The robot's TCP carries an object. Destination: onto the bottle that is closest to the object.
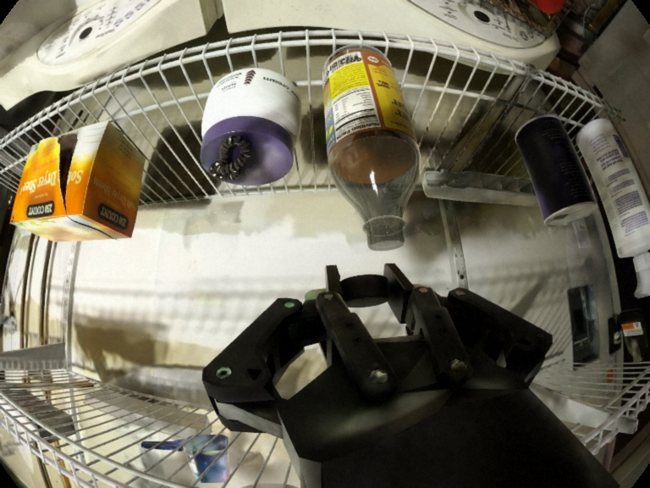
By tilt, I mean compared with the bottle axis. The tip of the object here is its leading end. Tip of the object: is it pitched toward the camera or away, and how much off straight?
Away, 7°
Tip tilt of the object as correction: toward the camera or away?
As correction, the tip should be tilted 7° toward the camera.
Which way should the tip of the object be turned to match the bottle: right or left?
Right
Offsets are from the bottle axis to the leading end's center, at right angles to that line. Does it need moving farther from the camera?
Yes.
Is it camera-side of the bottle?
Yes.
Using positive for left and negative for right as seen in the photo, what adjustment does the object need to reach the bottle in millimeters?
-16.4 mm
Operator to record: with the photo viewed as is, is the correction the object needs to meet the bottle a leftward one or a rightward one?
Rightward
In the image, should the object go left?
No
